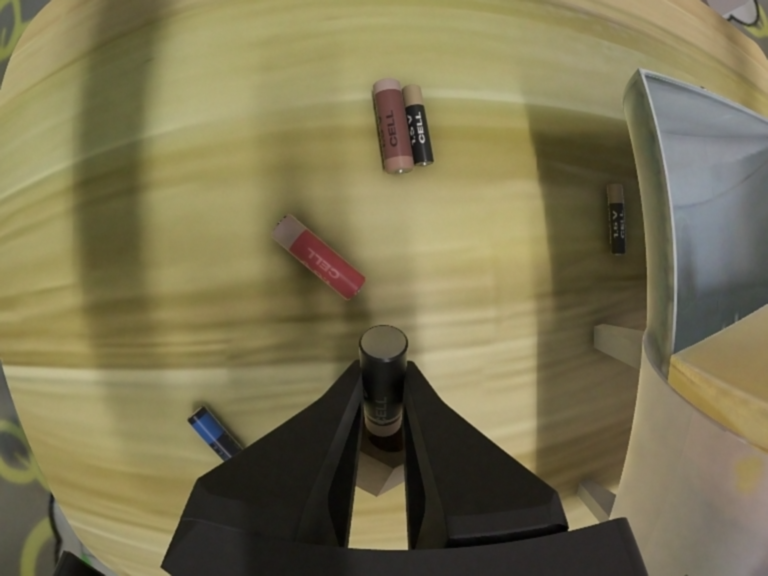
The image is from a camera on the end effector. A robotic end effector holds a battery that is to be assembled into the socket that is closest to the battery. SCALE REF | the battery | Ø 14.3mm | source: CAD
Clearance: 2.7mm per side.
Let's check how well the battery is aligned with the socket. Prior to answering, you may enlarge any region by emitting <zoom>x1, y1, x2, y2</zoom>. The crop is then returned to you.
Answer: <zoom>320, 310, 490, 480</zoom>
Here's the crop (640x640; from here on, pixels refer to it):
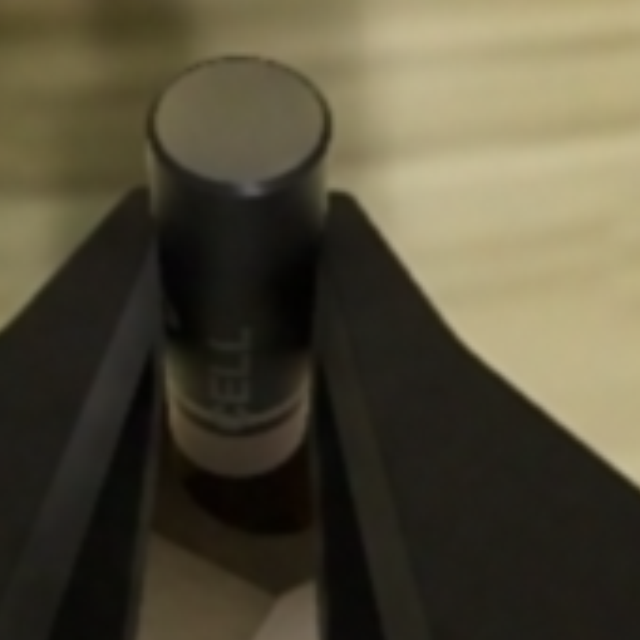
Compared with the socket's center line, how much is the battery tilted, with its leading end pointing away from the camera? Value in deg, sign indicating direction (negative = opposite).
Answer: 7.6
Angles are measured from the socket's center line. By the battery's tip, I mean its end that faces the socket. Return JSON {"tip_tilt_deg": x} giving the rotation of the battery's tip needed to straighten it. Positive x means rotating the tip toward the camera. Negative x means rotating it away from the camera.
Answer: {"tip_tilt_deg": 7.6}
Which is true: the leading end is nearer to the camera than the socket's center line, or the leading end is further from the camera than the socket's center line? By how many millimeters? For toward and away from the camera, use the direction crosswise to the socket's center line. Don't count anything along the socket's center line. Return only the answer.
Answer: Further, 1.9 mm
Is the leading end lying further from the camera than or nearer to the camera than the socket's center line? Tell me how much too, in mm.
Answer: Further, 1.9 mm
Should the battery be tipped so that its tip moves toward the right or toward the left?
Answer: Its tip should move toward the left.
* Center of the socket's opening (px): (263, 454)
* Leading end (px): (238, 423)
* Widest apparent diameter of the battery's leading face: 130 px
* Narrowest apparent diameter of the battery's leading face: 112 px
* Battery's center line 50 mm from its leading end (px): (239, 121)
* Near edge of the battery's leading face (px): (215, 477)
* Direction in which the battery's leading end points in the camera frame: [0.00, 0.77, 0.64]
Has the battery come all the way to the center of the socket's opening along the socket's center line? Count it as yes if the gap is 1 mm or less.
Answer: Yes
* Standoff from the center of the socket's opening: 0.8 mm
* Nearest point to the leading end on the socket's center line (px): (265, 450)
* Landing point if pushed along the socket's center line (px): (236, 427)
